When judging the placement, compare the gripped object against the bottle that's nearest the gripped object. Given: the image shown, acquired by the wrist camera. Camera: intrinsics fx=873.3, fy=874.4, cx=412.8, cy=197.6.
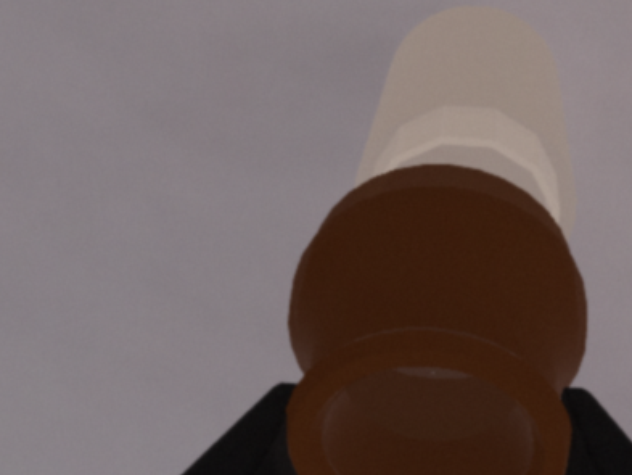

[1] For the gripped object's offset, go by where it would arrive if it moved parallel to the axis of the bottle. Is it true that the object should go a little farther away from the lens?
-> Yes

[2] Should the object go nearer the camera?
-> No

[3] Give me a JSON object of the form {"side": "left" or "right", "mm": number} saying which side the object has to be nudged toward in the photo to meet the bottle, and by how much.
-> {"side": "right", "mm": 2.6}

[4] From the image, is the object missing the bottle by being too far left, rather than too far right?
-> Yes

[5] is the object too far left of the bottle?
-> yes
